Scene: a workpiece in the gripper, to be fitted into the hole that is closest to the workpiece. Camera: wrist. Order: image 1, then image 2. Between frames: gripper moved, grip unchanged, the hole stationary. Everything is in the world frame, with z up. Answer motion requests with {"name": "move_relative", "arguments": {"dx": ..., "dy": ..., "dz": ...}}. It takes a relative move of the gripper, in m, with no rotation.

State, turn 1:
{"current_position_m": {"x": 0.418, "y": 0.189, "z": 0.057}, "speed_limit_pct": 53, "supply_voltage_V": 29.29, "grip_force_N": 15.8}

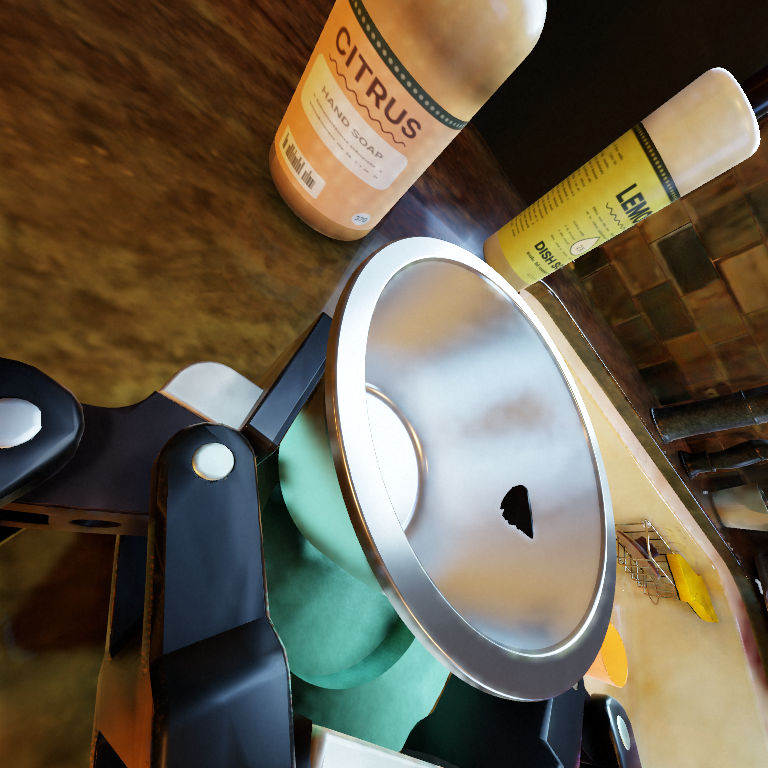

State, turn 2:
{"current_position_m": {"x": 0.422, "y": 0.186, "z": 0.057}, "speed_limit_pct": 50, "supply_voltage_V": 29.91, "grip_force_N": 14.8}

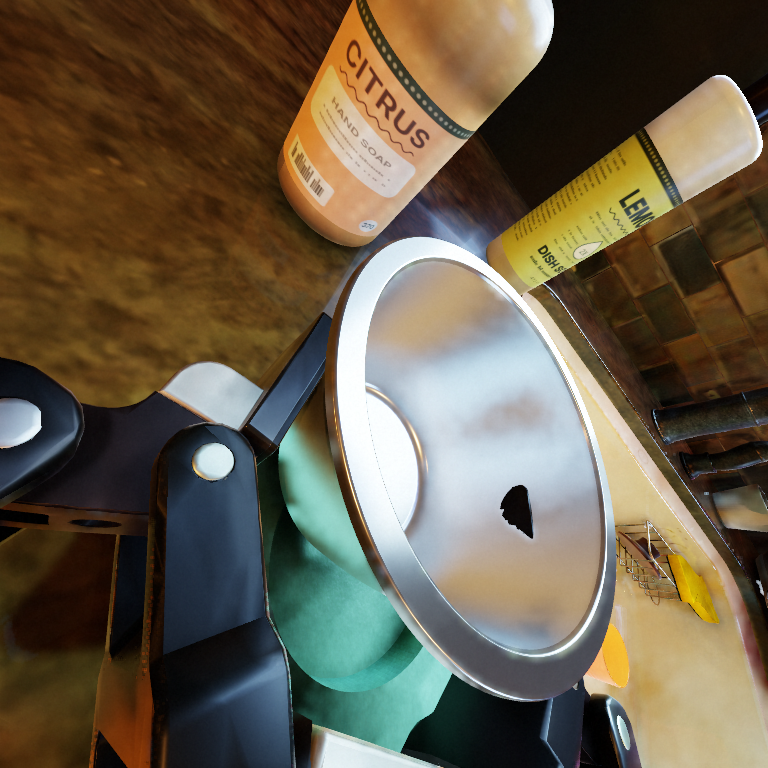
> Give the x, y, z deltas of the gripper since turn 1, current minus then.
{"x": 0.004, "y": -0.003, "z": 0.000}

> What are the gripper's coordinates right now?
{"x": 0.422, "y": 0.186, "z": 0.057}

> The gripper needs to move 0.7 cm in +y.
{"name": "move_relative", "arguments": {"dx": 0.000, "dy": 0.007, "dz": 0.000}}
